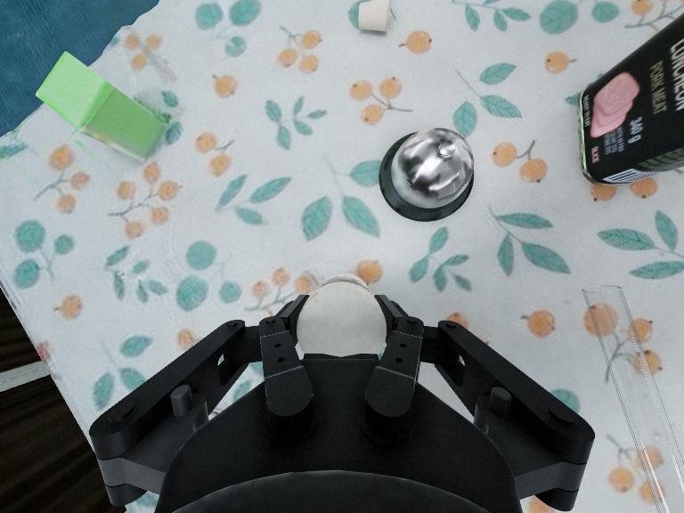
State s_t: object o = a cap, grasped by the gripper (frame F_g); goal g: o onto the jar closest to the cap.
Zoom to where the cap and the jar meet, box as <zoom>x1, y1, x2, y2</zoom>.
<zoom>250, 220, 420, 390</zoom>
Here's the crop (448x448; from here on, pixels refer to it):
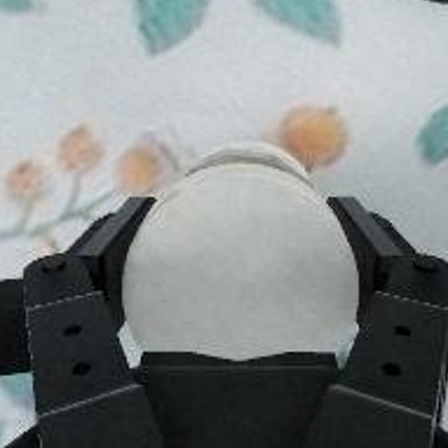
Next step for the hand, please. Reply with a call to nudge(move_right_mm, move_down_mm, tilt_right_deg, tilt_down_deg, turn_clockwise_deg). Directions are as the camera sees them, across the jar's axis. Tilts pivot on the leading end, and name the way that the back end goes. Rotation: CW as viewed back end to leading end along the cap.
nudge(-0.8, -6.1, -3, -7, 0)
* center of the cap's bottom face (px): (240, 270)
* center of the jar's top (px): (238, 241)
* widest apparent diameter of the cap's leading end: 218 px
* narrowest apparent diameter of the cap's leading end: 210 px
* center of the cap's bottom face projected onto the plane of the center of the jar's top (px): (241, 265)
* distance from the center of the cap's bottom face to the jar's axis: 6 mm
